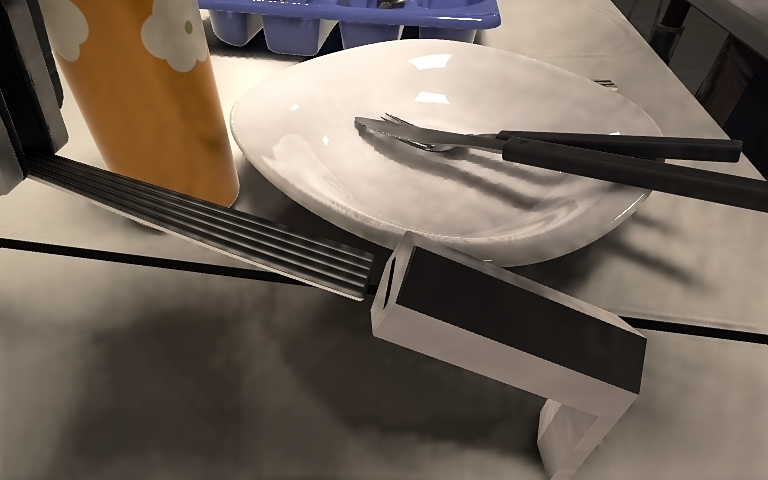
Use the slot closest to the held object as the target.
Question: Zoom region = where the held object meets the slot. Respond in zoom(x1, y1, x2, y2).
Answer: zoom(100, 90, 430, 420)
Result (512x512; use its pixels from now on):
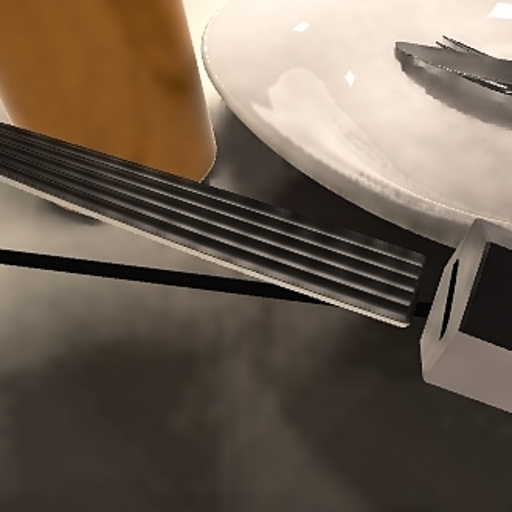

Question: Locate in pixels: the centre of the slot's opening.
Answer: [450, 295]

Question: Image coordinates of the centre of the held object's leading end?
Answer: [420, 290]

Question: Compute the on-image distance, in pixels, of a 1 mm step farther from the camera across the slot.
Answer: 1.4

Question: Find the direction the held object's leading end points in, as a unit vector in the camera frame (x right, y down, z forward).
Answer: [0.95, 0.32, 0.06]

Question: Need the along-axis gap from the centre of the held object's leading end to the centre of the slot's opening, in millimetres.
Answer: 4.4 mm

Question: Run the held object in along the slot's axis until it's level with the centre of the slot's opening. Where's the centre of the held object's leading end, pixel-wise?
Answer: [446, 301]

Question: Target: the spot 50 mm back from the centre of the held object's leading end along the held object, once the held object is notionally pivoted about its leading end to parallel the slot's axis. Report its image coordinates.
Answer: [92, 165]

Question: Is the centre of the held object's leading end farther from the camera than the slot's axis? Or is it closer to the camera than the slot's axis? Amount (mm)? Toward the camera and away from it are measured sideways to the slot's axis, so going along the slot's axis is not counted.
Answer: Farther, 1.2 mm

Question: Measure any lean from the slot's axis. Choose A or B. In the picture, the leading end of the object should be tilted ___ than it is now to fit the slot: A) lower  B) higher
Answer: A

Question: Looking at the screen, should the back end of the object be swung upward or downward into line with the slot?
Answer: upward

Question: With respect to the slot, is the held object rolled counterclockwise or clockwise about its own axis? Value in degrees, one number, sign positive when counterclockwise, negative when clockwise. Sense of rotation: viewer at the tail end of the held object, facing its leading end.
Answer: -2

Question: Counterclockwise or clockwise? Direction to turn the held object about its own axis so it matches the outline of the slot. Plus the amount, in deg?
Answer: Counterclockwise, 2 degrees

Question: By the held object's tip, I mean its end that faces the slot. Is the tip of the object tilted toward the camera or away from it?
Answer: toward

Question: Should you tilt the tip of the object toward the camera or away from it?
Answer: away

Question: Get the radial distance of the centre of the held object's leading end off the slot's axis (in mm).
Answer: 1.5 mm
